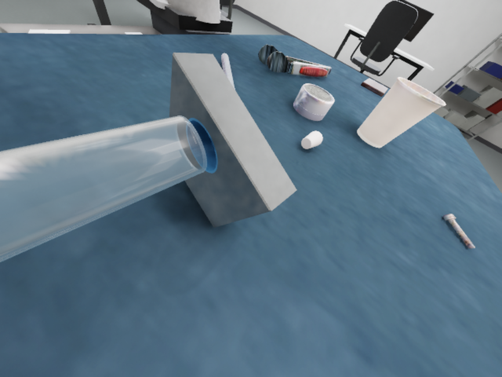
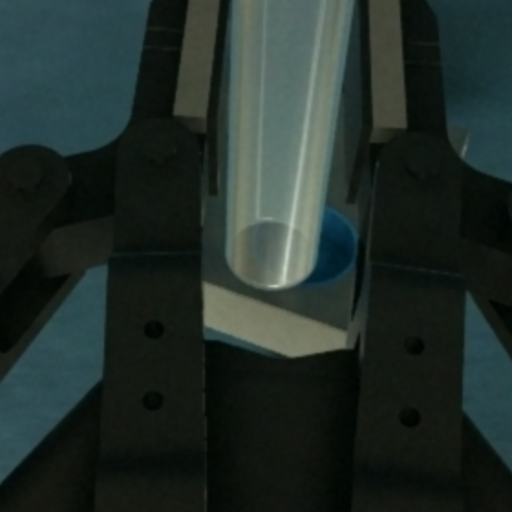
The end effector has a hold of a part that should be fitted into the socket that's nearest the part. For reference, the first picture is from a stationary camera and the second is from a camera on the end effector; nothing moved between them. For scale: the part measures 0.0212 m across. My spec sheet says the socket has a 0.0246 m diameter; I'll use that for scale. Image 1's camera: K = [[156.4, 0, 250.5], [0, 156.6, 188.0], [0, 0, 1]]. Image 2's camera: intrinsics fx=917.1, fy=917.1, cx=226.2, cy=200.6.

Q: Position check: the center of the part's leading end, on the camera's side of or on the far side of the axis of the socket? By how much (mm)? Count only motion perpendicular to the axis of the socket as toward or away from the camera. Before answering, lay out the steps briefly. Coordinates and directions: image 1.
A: Image 1: leading end at [191, 145], socket at [201, 147]
Image 2: leading end at [271, 254], socket at [305, 242]
Let g be the gap along the axis, d the offset away from image 1's camera, and s the offset downward in image 1
s ≈ -1.9 mm
In image 1 it looks 3.1 mm out along the axis: 0.91 g + 0.41 d + 0.01 s = 3.1
In image 2 it looks -7.5 mm across the axis (right is positive): 0.61 d - 0.79 s = -7.5
Solving: g = 10.1 mm, d = -14.8 mm
So: Camera's side, 14.8 mm
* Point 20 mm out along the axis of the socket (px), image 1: [158, 162]
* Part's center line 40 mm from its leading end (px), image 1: [34, 196]
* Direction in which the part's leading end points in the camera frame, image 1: [0.71, -0.45, 0.55]
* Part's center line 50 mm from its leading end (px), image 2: [285, 90]
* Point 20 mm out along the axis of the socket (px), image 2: [312, 188]
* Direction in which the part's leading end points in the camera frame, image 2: [-0.02, 0.66, 0.75]
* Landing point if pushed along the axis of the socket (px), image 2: [268, 279]
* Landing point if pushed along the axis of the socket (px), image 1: [213, 138]
